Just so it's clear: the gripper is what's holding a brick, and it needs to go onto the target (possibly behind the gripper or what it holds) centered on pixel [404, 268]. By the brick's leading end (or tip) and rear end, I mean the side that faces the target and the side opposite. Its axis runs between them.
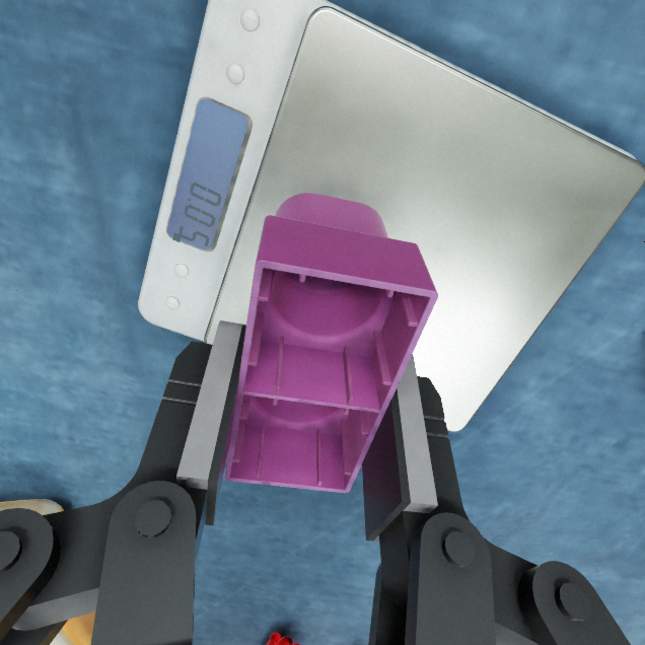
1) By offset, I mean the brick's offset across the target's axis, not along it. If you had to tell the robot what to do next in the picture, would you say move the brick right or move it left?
I'd say move it right.
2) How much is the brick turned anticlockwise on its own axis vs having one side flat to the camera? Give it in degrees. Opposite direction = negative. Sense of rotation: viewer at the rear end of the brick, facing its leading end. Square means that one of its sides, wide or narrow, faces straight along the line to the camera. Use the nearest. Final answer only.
-12
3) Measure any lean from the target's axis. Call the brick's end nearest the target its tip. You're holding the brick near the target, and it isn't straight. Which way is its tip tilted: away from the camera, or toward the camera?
toward
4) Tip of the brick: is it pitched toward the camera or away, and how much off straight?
Toward, 10°
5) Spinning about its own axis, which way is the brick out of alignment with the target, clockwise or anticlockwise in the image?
It's out anticlockwise.
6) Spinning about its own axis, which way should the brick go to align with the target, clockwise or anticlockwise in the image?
It should go clockwise.
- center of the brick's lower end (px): [312, 299]
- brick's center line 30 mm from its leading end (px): [312, 376]
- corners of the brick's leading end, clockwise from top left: [279, 185], [394, 209], [336, 382], [249, 369]
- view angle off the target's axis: 23°
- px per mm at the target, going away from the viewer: 3.2
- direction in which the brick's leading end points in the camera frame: [-0.02, -0.61, 0.79]
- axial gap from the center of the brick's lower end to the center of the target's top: 12 mm
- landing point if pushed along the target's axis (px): [313, 282]
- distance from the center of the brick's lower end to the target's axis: 27 mm
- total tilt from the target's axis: 10°
